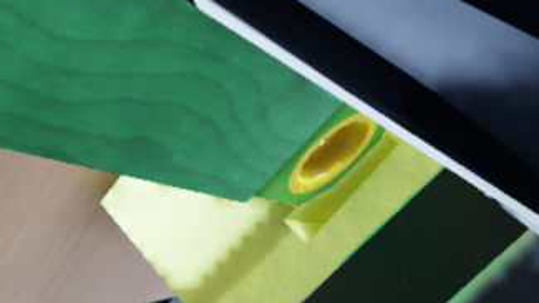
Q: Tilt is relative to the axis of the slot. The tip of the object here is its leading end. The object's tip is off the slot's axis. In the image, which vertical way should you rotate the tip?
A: Up

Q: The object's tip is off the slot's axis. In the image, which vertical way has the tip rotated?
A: Down

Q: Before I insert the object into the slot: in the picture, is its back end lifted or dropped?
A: Lifted

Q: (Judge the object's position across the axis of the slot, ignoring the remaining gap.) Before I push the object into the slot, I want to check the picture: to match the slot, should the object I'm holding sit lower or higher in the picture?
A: lower

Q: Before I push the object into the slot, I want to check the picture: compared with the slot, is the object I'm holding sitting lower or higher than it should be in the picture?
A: higher

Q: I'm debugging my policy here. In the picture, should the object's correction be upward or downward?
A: Downward

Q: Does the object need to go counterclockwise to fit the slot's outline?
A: Yes

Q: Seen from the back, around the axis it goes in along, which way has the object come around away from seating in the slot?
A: Clockwise

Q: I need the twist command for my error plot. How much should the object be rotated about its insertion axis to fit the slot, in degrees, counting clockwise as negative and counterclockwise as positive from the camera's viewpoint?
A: 2°

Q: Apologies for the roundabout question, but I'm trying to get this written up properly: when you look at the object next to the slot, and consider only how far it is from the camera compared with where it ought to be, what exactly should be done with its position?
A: Move it farther from the camera

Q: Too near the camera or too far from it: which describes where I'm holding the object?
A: Too near the camera.
